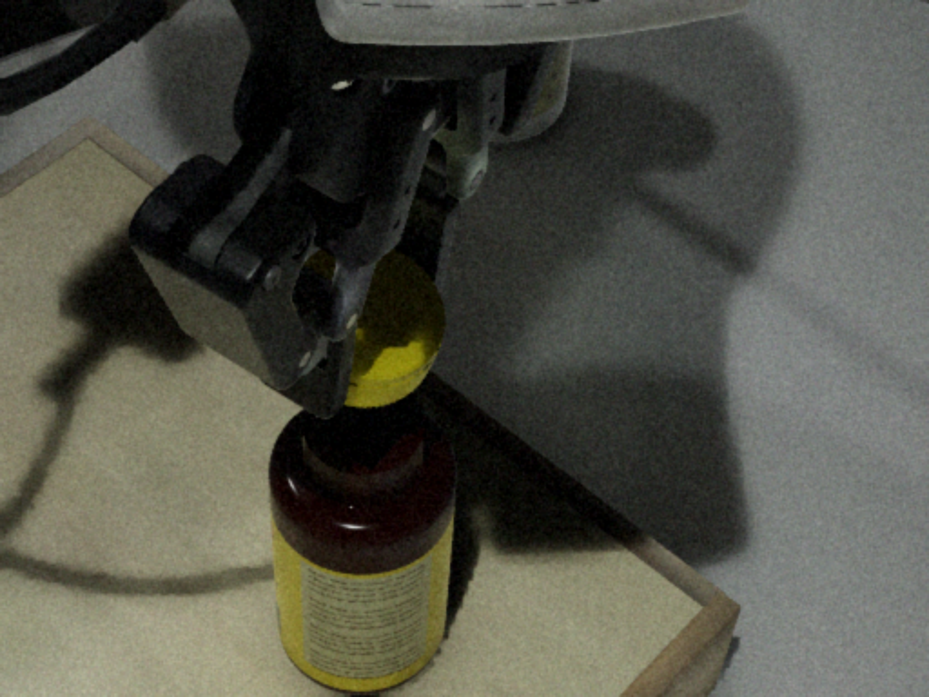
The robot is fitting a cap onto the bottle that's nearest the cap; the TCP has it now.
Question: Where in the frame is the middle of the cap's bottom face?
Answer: (355, 336)
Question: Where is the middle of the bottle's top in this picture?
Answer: (363, 423)
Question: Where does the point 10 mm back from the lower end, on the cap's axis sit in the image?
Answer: (364, 316)
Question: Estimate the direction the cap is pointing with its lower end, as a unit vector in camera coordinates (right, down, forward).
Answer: [-0.28, 0.49, 0.83]
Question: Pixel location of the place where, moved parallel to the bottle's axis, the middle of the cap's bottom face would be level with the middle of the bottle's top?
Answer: (354, 413)
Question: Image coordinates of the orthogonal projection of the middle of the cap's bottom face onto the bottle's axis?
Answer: (364, 346)
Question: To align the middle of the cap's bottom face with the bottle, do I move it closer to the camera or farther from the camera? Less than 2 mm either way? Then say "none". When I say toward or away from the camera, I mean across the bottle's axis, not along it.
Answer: closer
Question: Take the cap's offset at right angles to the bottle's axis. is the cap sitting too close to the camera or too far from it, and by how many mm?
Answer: too far from the camera, 3 mm
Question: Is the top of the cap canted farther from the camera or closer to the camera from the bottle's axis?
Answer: closer
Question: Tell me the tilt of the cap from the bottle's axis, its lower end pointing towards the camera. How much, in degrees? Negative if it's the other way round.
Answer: -7
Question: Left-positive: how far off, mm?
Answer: 2 mm
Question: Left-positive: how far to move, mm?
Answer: -2 mm
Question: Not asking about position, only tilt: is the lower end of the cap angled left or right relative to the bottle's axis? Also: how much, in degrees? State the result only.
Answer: left, 13°
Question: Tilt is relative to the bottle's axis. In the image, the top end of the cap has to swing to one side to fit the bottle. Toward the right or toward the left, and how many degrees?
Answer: Toward the left, 13°
